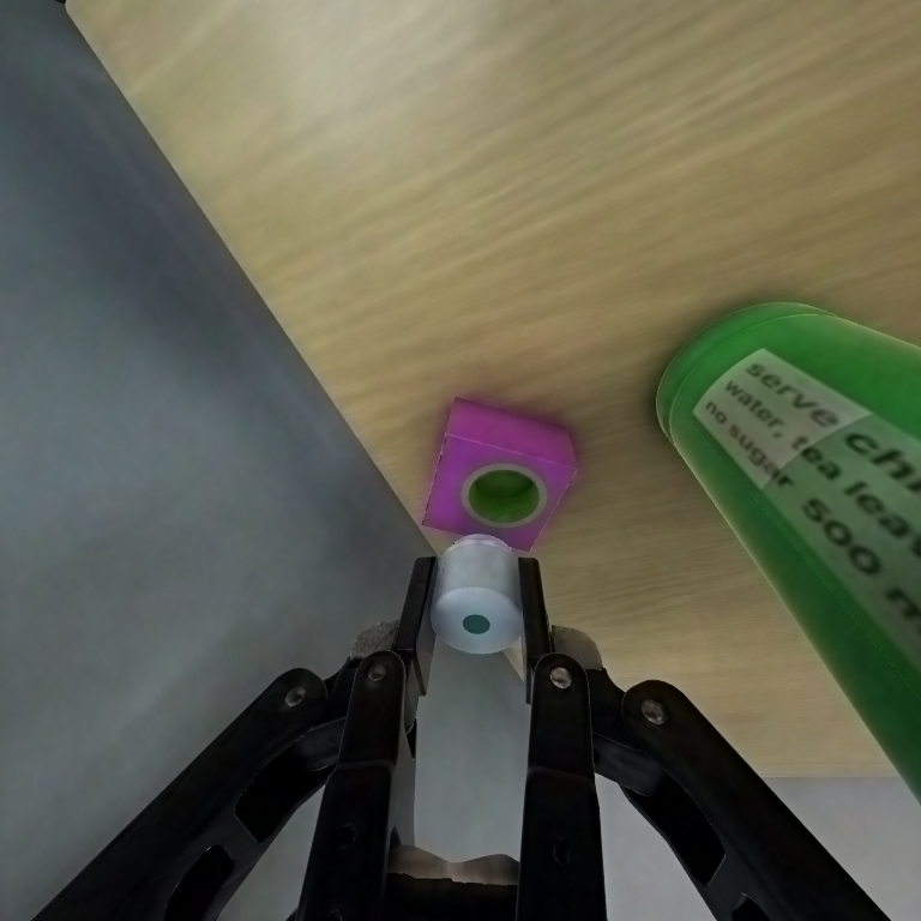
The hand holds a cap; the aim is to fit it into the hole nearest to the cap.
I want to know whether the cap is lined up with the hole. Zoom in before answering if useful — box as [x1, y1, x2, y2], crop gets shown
[350, 390, 650, 690]
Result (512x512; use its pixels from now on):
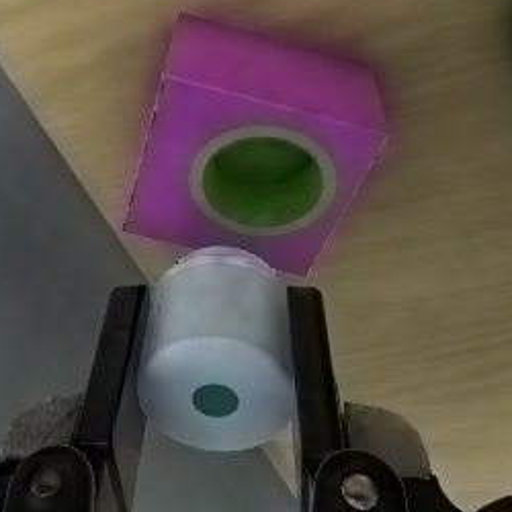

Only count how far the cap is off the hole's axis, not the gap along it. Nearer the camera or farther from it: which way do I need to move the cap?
Nearer the camera.

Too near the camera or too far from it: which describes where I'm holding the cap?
Too far from it.

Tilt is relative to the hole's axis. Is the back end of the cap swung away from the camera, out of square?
No
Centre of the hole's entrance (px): (261, 184)
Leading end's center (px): (223, 291)
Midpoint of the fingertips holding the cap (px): (220, 316)
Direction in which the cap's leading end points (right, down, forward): [0.10, -0.45, 0.89]
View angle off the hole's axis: 42 degrees
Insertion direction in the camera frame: [0.10, -0.59, 0.80]
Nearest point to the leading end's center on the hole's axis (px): (261, 283)
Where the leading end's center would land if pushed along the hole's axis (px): (229, 192)
